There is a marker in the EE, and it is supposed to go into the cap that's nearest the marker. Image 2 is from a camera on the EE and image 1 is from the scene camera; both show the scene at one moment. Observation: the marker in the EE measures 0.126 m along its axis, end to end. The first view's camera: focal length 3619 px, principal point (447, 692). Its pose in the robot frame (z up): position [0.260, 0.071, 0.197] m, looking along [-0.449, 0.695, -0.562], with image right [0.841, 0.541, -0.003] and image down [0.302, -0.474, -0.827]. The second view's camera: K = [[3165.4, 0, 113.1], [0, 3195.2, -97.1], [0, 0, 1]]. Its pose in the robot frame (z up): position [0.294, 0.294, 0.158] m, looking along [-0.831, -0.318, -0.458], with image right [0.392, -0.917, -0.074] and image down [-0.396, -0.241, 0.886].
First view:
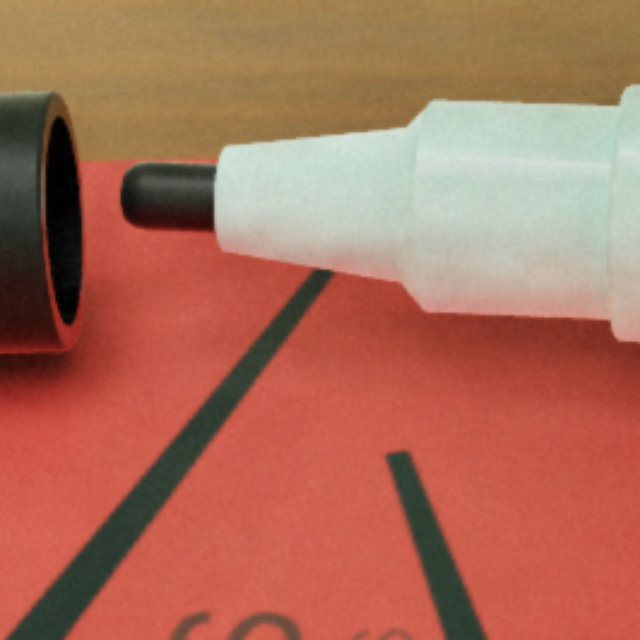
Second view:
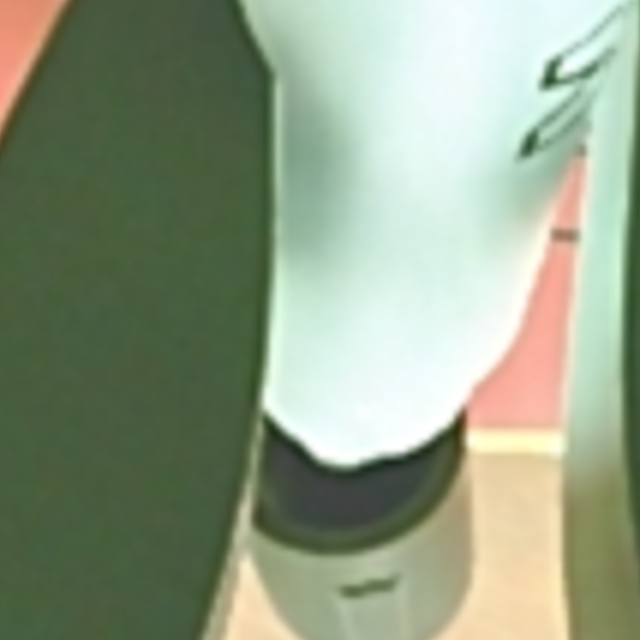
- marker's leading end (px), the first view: (124, 195)
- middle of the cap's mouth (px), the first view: (64, 221)
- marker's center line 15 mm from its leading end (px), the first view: (379, 204)
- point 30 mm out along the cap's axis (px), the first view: (576, 204)
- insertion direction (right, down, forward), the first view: [-1.00, 0.02, 0.07]
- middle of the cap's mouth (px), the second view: (335, 422)
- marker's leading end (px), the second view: (340, 437)
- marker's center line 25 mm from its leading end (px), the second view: (369, 293)
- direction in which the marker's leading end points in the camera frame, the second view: [0.01, 0.43, 0.90]
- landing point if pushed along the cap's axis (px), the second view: (344, 455)
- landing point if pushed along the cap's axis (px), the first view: (58, 197)
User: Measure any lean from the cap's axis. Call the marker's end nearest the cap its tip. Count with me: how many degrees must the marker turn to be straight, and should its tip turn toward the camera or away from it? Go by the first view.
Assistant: 5.4 degrees, toward the camera.
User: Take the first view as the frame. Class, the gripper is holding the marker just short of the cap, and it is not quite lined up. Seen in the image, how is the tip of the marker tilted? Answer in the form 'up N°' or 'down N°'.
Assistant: up 4.0°
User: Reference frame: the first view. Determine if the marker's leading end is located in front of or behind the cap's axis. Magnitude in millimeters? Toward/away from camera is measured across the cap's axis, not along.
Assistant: 1.3 mm in front
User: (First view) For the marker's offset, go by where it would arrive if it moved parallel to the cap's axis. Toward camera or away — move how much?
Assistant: 1.3 mm away from the camera.
